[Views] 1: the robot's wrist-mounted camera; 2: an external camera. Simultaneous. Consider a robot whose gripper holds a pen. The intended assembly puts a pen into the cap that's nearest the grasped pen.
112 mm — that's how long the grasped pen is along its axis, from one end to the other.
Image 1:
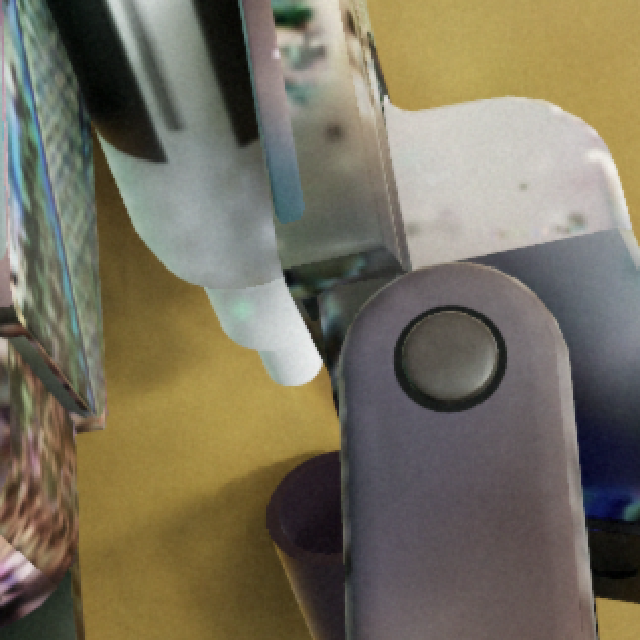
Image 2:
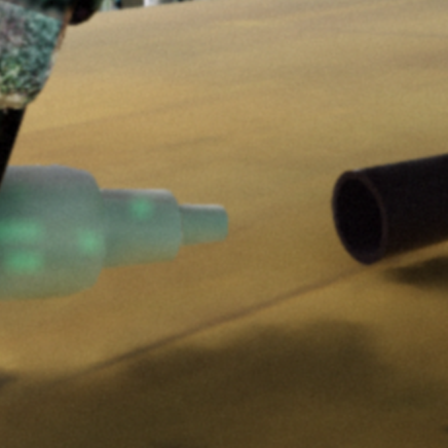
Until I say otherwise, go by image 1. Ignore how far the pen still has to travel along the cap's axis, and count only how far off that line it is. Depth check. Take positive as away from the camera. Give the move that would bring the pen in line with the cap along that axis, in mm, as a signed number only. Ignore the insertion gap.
+3.6
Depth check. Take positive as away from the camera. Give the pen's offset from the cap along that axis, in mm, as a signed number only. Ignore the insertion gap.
-3.6
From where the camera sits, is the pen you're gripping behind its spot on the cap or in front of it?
In front
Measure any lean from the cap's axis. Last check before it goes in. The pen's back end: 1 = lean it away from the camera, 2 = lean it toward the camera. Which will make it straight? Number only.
1
